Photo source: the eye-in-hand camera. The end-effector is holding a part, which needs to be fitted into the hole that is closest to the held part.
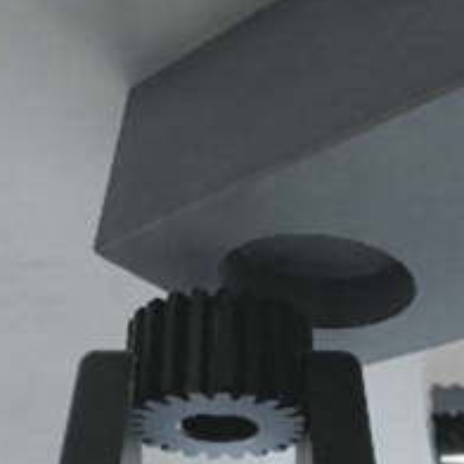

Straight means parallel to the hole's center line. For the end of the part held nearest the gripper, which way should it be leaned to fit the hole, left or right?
left

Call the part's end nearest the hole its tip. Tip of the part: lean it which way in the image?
Right

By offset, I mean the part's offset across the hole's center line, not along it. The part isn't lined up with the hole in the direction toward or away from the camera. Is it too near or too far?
Too far

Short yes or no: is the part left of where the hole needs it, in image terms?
Yes

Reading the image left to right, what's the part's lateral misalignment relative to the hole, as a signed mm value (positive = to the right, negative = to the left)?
-10.6 mm
